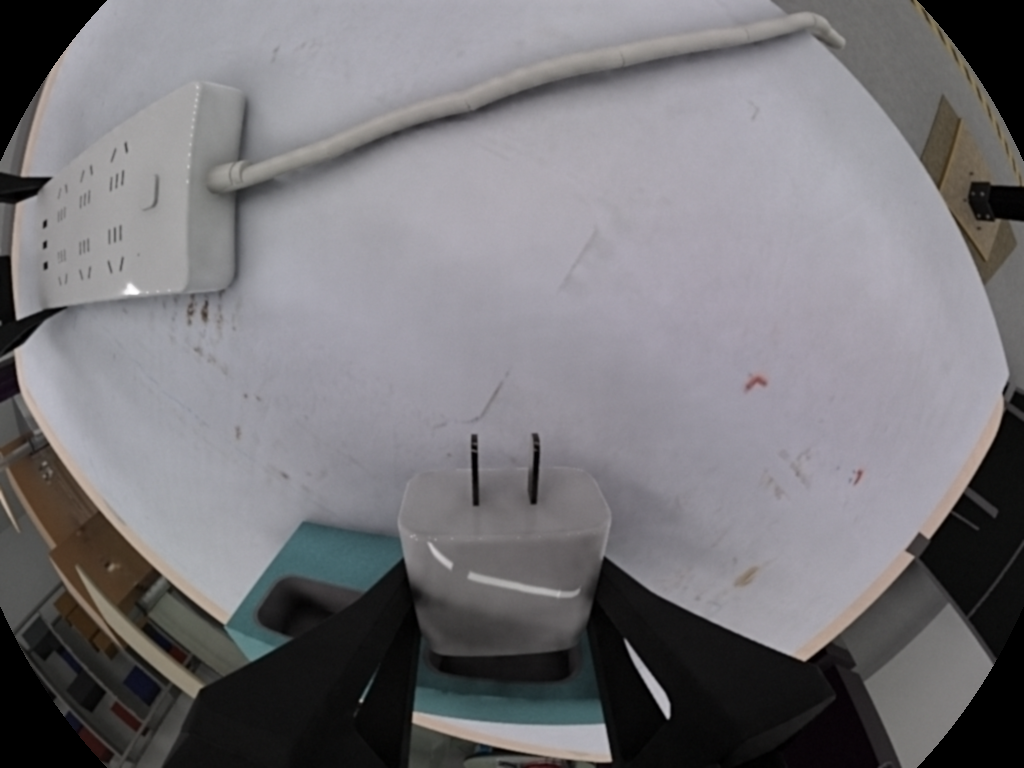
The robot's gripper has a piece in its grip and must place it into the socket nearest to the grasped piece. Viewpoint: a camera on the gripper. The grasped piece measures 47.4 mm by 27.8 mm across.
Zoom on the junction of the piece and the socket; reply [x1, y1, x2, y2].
[250, 300, 710, 760]
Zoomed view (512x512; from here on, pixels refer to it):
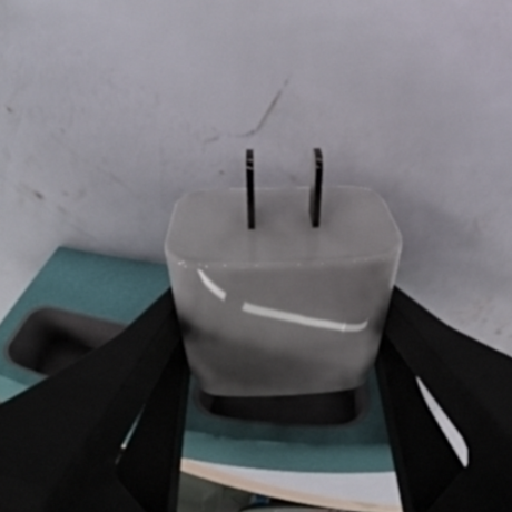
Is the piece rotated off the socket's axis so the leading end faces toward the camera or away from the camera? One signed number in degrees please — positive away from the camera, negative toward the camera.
-1
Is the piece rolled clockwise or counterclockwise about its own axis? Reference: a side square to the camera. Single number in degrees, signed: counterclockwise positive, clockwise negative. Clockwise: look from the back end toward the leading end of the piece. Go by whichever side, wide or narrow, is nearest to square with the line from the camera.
4
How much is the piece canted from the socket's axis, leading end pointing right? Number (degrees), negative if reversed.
-1
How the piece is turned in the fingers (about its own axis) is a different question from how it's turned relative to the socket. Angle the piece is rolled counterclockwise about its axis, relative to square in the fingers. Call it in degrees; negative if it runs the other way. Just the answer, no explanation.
2
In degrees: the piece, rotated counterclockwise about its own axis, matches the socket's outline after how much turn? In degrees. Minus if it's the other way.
-9
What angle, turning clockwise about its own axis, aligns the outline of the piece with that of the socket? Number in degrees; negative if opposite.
9
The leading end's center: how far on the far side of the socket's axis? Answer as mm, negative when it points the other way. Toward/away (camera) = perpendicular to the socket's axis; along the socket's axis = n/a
-3
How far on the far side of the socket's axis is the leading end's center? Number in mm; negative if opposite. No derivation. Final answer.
-3
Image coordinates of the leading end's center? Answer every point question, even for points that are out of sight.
(281, 357)
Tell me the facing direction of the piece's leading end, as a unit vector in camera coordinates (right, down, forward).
[-0.02, 0.95, 0.32]
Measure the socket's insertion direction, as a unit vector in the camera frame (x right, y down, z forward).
[0.00, 0.94, 0.33]
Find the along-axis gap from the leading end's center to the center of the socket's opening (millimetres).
18 mm
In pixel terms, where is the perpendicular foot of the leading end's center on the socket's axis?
(281, 350)
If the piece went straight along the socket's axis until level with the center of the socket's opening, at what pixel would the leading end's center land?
(281, 389)
